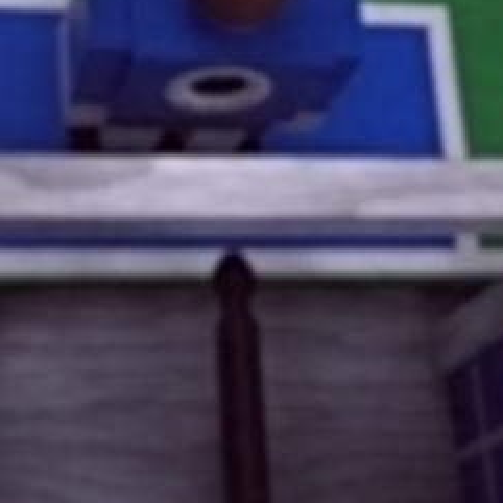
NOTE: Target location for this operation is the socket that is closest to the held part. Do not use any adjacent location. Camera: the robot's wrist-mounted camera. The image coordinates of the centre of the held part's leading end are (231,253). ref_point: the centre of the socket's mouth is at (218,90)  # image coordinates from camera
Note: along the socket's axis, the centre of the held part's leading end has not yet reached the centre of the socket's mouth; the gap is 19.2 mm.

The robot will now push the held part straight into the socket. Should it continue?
Not yet. Move the held part 1.5 mm toward the camera. Then push it straight in.
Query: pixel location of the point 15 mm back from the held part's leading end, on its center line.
(240,385)
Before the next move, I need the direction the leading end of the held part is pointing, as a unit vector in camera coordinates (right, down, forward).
[-0.07, -0.93, 0.35]
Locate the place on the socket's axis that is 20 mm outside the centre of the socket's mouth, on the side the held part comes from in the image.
(231,256)
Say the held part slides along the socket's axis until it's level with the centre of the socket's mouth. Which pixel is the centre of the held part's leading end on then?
(219,95)
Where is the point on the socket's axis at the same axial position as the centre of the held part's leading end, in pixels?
(231,249)
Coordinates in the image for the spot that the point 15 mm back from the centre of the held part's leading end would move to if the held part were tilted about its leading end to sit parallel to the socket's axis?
(242,385)
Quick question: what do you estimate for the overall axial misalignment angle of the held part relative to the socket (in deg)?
1 degree
